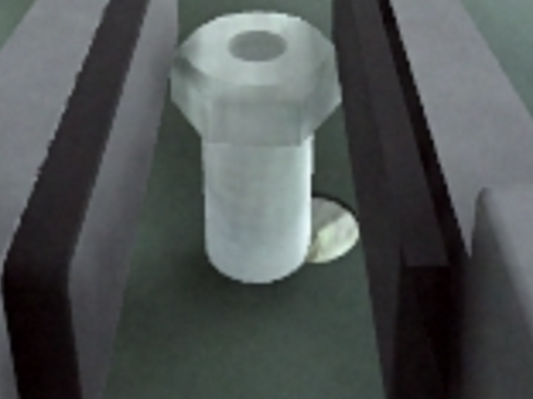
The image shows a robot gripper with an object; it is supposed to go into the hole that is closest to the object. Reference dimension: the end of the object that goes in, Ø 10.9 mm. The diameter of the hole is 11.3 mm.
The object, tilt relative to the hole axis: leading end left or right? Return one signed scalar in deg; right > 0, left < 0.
-1
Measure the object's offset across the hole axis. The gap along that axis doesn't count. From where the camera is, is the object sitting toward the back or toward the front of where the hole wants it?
front
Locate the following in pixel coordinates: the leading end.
(257, 247)
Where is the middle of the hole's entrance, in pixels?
(309, 225)
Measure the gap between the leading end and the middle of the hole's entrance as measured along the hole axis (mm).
1.9 mm
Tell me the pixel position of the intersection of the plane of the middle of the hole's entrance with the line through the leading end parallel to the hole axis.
(258, 260)
